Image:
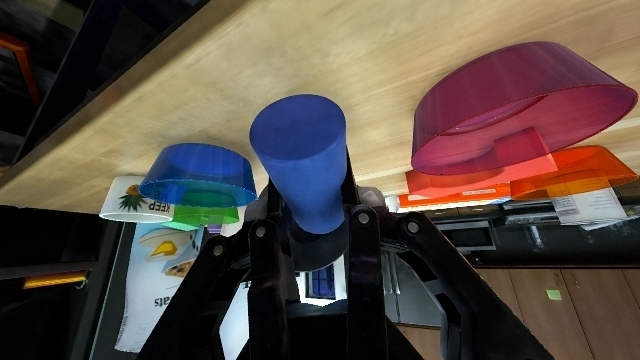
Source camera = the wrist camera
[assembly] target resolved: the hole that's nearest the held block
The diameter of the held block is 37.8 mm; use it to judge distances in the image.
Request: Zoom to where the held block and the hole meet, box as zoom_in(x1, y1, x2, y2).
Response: zoom_in(200, 70, 400, 270)
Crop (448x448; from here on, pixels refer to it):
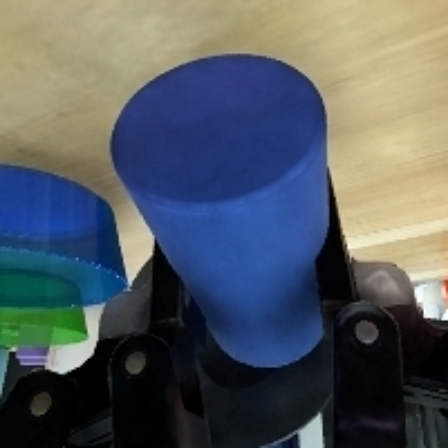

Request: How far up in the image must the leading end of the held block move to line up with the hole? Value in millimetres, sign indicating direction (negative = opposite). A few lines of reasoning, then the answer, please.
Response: Leading end at [269, 308], hole at [232, 325]
Gap along the axis ≈ 7.8 mm
Pushed straight in, it lands at [270, 313]
Its miss has a component of 11.5 px up in the image
Scale that way ≈ 3.06 px/mm
Offset = 11.5 / 3.06 = 3.8 mm
Final answer: -3.8

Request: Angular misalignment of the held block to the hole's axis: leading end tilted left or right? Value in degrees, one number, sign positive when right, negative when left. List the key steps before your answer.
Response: Leading end at [269, 308]
50 mm back along its center line: [241, 212]
If it were straight, that would be at [255, 259]
The difference has a component of 14.7 px left
At about 4.68 px/mm, that's 14.7 / 4.68 = 3.1 mm
Its back end leans asin(3.1 / 50) = 4° that way, so its leading end points right
Final answer: 4

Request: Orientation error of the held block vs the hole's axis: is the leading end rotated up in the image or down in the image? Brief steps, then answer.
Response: Leading end at [269, 308]
50 mm back along its center line: [241, 212]
If it were straight, that would be at [255, 259]
The difference has a component of 49.8 px up in the image
At about 4.4 px/mm, that's 49.8 / 4.4 = 11.3 mm
Its back end leans asin(11.3 / 50) = 13° that way, so its leading end points down in the image
Final answer: Down

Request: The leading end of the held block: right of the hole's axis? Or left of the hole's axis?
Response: Right

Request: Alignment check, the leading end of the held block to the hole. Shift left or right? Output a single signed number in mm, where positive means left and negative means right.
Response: 12.3
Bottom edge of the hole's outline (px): [231, 389]
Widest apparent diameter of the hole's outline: 123 px
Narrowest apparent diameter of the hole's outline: 118 px
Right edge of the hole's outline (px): [293, 324]
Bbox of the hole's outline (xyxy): [173, 267, 293, 388]
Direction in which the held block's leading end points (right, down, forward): [0.12, 0.54, 0.84]
